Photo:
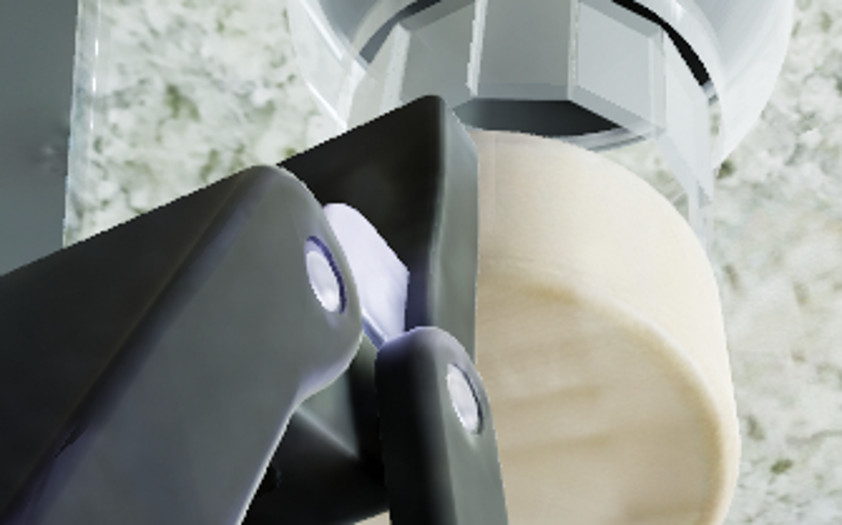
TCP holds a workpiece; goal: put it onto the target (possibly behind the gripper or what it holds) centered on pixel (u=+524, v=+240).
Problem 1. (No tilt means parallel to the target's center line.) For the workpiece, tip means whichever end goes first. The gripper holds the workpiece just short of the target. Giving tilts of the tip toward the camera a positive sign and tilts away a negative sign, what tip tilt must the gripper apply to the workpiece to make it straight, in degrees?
+2.2°
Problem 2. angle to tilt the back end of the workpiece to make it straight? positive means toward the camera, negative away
-2.2°
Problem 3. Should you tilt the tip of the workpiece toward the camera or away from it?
toward
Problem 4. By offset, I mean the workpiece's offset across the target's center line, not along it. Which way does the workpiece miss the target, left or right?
left
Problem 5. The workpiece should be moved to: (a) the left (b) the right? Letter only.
b
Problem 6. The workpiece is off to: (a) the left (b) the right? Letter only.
a
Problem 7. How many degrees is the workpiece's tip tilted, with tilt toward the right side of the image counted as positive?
-2.8°
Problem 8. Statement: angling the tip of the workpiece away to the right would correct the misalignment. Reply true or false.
true
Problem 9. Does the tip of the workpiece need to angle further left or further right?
Further right
